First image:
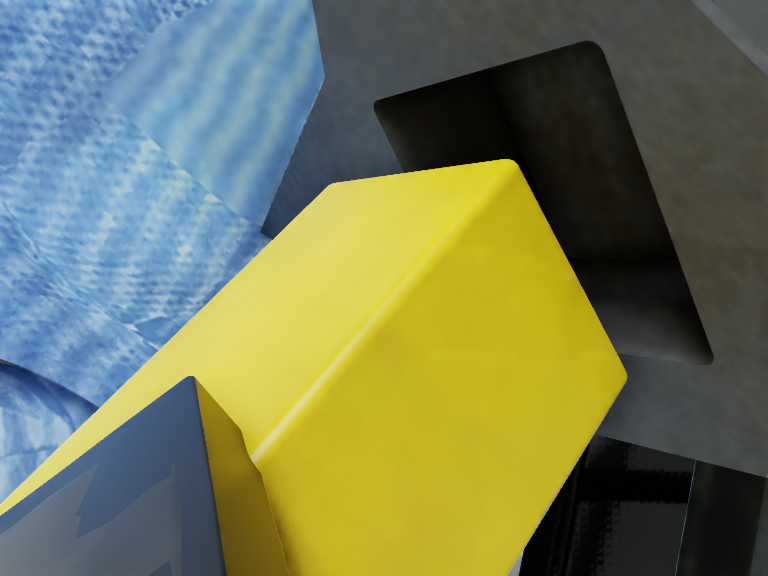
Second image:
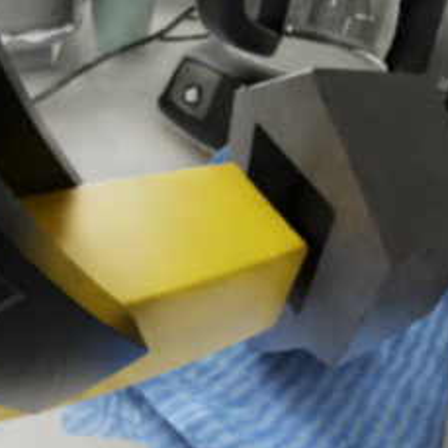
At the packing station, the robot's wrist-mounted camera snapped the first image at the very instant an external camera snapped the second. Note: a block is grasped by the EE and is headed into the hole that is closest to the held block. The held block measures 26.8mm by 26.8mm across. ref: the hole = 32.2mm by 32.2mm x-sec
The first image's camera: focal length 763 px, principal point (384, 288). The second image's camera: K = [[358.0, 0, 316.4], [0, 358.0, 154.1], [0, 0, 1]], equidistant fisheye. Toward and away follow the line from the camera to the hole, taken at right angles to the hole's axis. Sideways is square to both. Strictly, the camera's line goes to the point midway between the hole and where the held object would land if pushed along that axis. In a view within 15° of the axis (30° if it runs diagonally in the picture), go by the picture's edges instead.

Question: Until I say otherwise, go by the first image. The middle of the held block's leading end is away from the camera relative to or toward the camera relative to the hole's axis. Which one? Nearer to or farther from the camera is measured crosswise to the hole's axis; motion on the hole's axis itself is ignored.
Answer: away
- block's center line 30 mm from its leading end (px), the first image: (287, 502)
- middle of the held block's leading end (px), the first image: (473, 272)
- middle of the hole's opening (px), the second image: (275, 220)
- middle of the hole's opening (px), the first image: (526, 221)
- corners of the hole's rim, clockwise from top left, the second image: (255, 120), (336, 211), (298, 318), (239, 225)
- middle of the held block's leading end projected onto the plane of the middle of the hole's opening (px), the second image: (278, 240)
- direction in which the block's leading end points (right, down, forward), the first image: [0.59, -0.67, 0.46]
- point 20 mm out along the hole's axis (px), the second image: (187, 239)
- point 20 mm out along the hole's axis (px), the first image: (390, 335)
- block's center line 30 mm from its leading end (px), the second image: (117, 286)
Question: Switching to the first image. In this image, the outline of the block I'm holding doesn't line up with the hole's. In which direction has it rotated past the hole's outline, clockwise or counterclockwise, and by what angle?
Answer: Clockwise, 2°.
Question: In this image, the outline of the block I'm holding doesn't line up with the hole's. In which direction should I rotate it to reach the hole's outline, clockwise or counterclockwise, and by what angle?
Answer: Counterclockwise, 2°.
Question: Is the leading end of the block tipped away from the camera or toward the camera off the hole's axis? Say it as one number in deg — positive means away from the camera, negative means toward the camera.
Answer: 0
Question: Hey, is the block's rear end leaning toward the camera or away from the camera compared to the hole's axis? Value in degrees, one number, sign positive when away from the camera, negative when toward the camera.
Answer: 0
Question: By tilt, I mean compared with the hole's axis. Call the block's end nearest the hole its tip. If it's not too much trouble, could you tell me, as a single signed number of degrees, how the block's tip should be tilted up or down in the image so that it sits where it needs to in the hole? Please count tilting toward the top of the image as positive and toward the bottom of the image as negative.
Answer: -9°
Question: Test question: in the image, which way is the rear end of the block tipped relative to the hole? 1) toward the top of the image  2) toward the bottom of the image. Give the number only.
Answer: 2
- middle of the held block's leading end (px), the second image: (253, 246)
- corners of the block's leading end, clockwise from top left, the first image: (330, 179), (518, 151), (635, 377), (444, 352)
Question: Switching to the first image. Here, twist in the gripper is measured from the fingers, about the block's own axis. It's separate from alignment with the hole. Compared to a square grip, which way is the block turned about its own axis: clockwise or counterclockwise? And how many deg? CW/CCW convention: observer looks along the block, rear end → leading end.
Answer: clockwise, 2°
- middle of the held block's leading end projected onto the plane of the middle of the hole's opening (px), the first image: (509, 242)
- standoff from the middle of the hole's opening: 5.9 mm
